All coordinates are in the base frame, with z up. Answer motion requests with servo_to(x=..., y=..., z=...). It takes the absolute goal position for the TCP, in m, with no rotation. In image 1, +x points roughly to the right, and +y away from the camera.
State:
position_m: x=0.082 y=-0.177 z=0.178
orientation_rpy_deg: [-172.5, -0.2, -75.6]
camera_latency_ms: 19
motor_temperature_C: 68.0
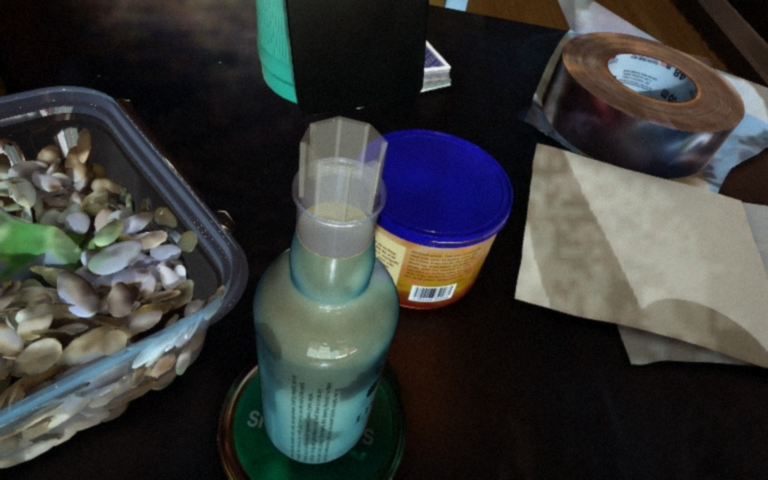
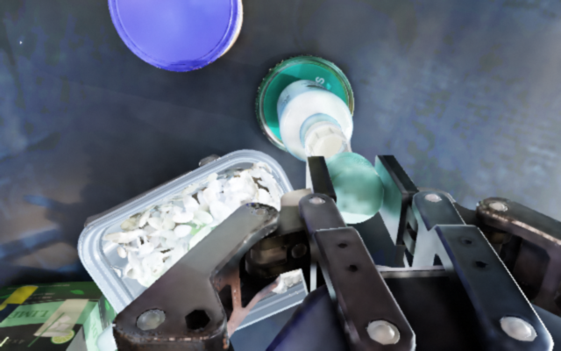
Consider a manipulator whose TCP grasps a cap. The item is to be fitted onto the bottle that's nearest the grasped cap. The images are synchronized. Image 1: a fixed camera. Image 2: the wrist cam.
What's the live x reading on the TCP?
0.082

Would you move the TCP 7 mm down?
servo_to(x=0.082, y=-0.177, z=0.171)

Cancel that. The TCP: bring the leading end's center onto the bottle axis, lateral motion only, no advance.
servo_to(x=0.087, y=-0.172, z=0.178)

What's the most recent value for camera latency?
19 ms
